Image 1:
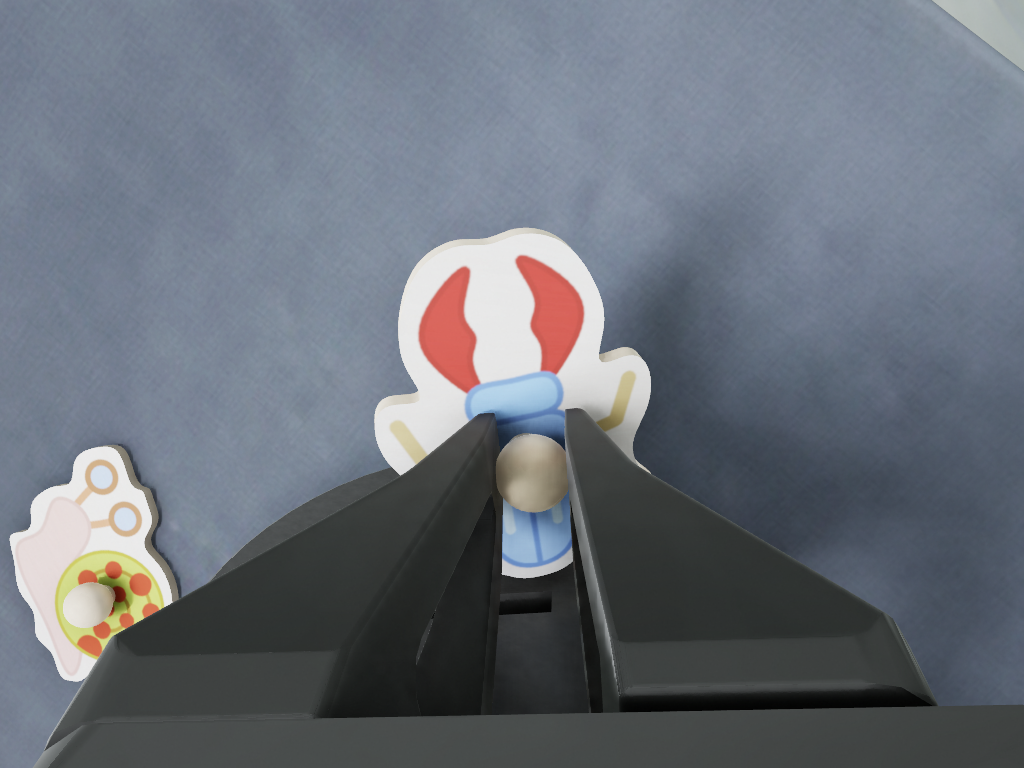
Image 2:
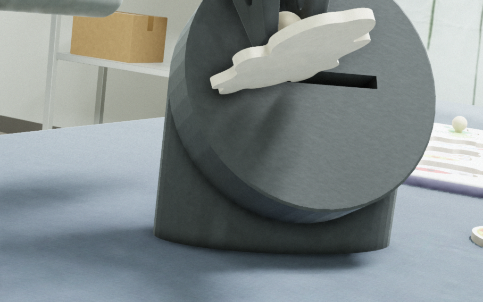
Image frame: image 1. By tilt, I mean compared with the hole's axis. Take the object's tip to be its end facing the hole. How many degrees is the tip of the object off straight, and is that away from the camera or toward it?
2°, toward the camera
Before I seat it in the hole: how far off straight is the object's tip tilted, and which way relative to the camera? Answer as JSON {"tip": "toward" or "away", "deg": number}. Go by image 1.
{"tip": "toward", "deg": 2}
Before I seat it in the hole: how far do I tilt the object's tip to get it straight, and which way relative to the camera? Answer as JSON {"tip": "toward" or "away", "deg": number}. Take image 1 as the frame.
{"tip": "away", "deg": 2}
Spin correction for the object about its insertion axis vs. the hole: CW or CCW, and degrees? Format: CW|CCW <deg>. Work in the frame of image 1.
CW 14
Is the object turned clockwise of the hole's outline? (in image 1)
No.
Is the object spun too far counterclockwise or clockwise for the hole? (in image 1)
Counterclockwise
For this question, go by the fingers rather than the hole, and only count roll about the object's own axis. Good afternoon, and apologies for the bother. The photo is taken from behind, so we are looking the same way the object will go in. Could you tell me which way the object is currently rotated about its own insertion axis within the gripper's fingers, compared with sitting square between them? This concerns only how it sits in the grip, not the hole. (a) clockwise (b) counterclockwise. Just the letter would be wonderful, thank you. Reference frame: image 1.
b
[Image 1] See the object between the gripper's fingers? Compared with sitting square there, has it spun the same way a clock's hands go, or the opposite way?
It has spun the opposite way to a clock's hands, by 13°.
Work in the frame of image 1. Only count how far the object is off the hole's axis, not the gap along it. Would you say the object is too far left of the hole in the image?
No
